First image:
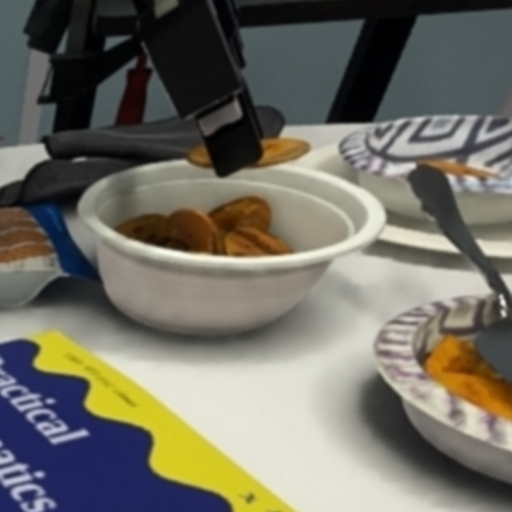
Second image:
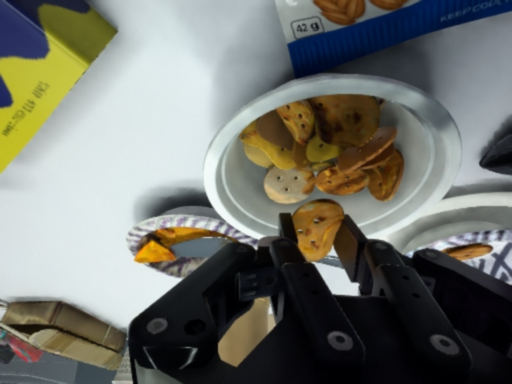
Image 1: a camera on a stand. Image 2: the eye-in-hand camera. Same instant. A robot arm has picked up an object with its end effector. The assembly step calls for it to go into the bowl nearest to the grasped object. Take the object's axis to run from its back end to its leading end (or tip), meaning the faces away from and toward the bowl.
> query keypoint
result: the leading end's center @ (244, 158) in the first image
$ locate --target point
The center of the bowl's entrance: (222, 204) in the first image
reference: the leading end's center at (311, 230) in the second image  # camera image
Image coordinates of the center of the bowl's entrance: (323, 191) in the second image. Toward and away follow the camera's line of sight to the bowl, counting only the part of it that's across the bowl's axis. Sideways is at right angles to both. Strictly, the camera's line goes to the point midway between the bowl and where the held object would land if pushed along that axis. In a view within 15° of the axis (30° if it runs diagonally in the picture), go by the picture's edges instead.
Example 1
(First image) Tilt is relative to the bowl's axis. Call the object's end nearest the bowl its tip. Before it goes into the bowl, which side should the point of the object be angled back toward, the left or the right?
It should be angled back toward the left.
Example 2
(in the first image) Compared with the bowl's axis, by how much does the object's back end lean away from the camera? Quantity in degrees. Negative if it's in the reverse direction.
-6
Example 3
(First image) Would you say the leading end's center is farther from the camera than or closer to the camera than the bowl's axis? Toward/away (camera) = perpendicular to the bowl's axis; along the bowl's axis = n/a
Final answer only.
closer
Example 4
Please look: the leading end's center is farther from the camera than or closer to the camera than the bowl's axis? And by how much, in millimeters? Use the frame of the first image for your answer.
closer, 9.6 mm
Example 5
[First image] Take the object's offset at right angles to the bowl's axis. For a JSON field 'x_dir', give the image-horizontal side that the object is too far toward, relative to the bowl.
right
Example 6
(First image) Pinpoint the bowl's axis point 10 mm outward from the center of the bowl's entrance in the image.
(228, 186)
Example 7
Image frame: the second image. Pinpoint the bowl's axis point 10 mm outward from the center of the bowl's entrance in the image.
(325, 203)
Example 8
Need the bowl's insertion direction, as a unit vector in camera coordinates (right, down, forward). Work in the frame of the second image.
[0.04, -0.77, 0.63]
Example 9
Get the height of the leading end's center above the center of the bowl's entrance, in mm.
28.6 mm
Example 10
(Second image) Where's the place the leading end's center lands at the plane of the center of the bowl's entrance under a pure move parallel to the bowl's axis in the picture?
(307, 193)
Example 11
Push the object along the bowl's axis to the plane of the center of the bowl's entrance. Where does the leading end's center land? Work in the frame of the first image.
(227, 211)
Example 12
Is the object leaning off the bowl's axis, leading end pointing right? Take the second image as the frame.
yes
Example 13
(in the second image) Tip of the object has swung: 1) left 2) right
2
